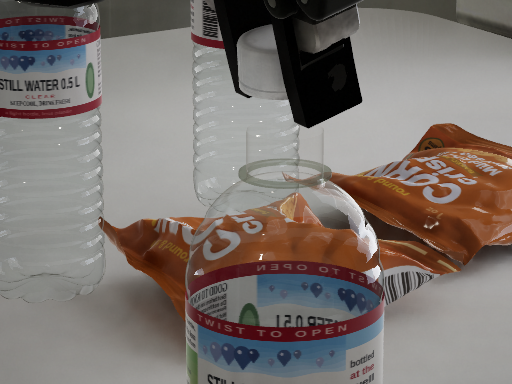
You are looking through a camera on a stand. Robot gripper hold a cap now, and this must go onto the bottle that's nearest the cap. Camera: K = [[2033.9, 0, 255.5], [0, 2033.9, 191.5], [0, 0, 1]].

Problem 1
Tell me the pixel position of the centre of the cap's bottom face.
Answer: (285, 82)

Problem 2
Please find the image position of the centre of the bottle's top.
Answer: (285, 170)

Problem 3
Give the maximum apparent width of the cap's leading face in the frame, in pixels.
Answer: 92

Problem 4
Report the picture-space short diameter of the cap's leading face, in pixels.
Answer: 34

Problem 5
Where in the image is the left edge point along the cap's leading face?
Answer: (238, 85)

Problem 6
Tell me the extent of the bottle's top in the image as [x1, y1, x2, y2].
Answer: [238, 157, 331, 184]

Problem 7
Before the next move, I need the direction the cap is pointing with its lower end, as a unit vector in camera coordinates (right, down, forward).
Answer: [0.07, 0.91, 0.41]

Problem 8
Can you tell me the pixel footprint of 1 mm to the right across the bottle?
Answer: 3.2

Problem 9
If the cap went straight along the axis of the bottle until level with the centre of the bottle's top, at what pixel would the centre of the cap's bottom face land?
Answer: (284, 178)

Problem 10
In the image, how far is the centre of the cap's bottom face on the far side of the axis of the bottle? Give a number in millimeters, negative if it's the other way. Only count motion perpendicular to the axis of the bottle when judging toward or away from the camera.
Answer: -8

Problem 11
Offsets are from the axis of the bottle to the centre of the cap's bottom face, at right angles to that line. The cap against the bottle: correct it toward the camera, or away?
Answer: away

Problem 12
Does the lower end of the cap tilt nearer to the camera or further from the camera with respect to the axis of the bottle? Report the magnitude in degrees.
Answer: 7 degrees further

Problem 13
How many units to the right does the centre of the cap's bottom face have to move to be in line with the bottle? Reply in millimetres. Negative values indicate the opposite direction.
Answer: 0

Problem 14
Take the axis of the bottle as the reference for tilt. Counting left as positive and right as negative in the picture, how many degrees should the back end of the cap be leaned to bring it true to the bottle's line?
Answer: -4°
